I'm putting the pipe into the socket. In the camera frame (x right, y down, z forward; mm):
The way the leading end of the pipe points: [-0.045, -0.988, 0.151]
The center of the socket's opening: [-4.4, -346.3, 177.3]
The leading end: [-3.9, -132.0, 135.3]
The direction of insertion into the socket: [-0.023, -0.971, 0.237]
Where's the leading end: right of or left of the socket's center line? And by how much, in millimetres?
Left, 4.5 mm

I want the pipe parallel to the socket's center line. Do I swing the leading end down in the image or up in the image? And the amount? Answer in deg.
Down, 5.0°

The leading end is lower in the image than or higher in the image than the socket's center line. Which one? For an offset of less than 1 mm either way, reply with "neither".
Lower

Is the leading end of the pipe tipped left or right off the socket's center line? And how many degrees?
Left, 1.3°
